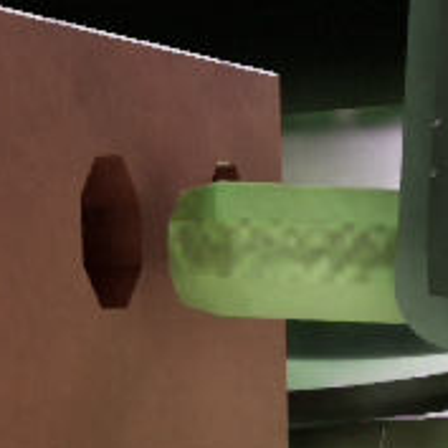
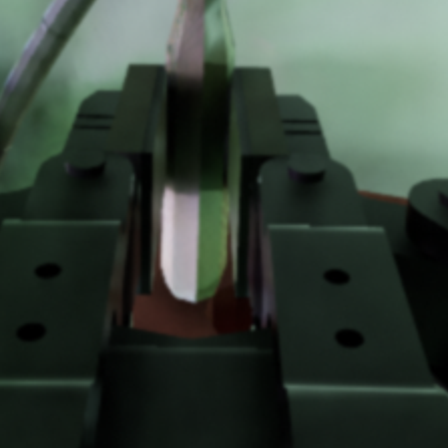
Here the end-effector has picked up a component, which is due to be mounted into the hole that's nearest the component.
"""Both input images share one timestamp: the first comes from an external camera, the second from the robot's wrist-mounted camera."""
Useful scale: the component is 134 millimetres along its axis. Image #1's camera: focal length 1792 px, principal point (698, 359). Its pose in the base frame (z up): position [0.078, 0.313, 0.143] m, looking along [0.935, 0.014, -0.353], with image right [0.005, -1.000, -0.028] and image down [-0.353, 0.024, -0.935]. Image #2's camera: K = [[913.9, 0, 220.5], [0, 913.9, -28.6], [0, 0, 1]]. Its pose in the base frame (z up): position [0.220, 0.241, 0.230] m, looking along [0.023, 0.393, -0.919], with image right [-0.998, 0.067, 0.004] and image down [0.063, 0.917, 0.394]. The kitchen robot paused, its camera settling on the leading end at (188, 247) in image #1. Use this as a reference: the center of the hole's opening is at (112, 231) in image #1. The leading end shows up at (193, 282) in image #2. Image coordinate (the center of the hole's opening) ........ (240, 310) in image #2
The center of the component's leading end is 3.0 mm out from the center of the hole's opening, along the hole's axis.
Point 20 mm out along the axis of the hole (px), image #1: (343, 229)
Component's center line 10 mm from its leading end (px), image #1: (296, 251)
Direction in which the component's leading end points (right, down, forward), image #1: [-1.00, -0.04, 0.09]
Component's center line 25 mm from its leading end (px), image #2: (195, 167)
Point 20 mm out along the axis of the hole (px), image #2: (241, 222)
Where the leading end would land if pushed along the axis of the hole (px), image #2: (193, 294)
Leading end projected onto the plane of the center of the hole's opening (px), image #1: (155, 247)

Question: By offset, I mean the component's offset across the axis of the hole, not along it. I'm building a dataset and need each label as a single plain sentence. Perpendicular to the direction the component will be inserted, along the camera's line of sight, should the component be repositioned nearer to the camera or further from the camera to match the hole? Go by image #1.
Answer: It should be repositioned nearer to the camera.

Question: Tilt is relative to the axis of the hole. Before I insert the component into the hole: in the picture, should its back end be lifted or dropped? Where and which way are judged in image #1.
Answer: Lifted

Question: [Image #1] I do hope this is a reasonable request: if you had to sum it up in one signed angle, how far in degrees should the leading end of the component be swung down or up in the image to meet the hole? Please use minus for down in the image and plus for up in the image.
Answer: -2°

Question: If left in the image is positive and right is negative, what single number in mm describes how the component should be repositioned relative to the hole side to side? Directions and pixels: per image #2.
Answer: -8.7 mm
